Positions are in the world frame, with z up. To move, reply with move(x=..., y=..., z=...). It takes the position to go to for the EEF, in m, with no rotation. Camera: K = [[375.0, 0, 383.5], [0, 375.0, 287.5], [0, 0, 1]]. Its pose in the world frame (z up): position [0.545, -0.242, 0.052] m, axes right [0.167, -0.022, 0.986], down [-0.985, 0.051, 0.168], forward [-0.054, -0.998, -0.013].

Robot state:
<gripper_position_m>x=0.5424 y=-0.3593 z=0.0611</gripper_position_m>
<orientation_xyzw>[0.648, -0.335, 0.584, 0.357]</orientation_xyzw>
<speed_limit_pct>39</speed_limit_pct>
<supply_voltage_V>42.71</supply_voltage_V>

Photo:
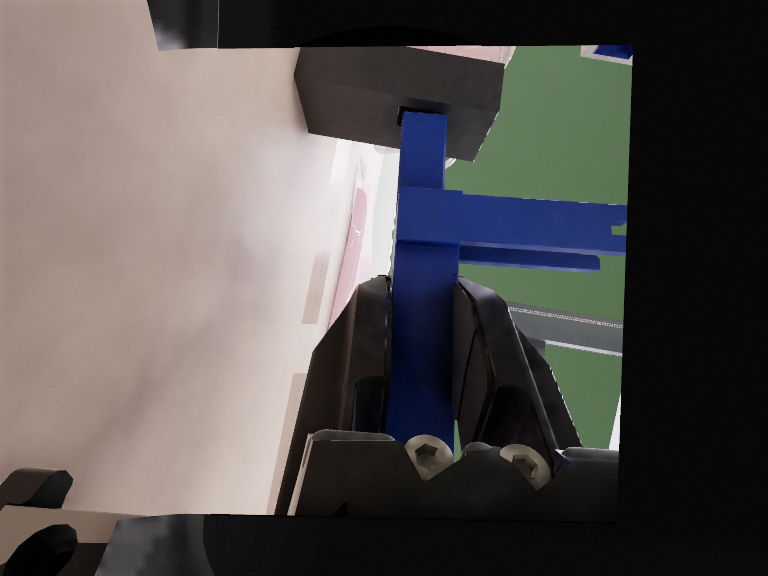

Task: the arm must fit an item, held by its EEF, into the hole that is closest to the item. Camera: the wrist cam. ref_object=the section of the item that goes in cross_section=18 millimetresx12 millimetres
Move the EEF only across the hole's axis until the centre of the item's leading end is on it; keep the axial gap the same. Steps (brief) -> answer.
Now at x=0.5424 y=-0.3593 z=0.0611
Move by x=-0.0011 y=-0.0040 z=-0.0017
x: 0.5424 - 0.0011 = 0.5413
y: -0.3593 - 0.0040 = -0.3633
z: 0.0611 - 0.0017 = 0.0594
=> move(x=0.5413, y=-0.3633, z=0.0594)

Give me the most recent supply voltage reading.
42.71 V
